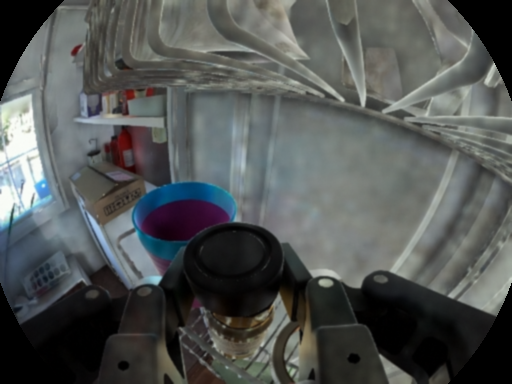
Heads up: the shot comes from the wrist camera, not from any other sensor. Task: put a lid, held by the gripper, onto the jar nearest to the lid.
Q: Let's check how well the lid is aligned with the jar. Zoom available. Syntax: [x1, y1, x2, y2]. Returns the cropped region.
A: [170, 200, 320, 350]
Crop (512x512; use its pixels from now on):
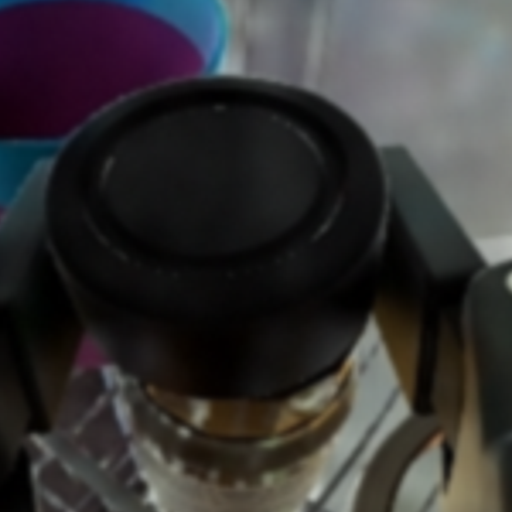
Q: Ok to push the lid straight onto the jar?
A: No. Swing the lid's upper end 7° right and 2° to the near side, pivoting on its lower end. Move the lid 3.2 mm right. Then slide it straight on.
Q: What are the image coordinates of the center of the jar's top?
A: (244, 291)
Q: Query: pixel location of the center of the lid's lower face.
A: (224, 267)
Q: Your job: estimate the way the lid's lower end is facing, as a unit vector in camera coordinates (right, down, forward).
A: [0.01, 0.90, 0.44]
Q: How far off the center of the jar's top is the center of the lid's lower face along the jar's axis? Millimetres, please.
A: 7.0 mm
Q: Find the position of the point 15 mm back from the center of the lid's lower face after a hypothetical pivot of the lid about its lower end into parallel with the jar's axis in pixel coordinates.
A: (228, 201)
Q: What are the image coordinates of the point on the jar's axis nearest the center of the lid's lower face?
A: (247, 265)
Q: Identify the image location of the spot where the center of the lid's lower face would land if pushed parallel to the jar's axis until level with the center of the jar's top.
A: (223, 293)
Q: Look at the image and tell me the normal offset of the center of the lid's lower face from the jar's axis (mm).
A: 3.3 mm
